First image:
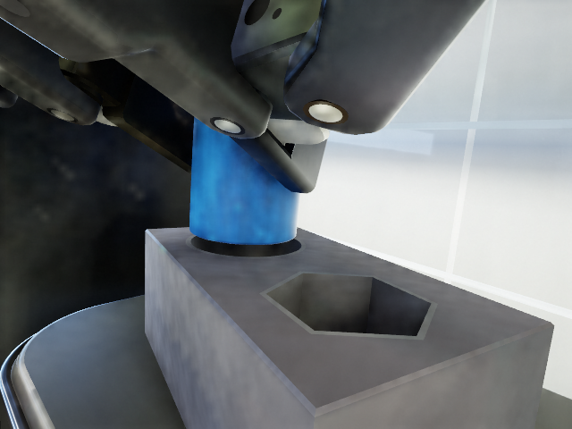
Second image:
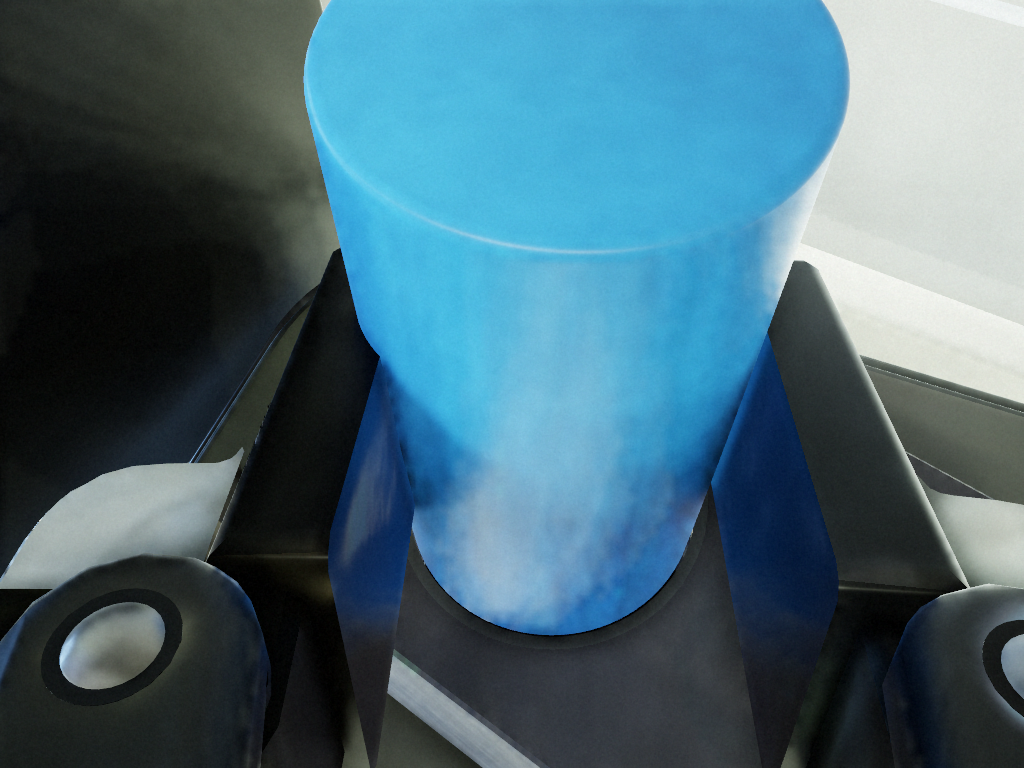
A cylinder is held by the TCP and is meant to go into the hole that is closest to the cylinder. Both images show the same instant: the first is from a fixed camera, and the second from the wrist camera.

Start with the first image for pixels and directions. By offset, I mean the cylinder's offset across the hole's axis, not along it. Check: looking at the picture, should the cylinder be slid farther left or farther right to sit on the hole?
Farther right

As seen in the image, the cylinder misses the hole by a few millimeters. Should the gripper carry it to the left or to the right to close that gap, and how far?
To the right, 1.2 mm

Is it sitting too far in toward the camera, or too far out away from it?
Too far in toward the camera

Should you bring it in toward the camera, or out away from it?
Out away from it
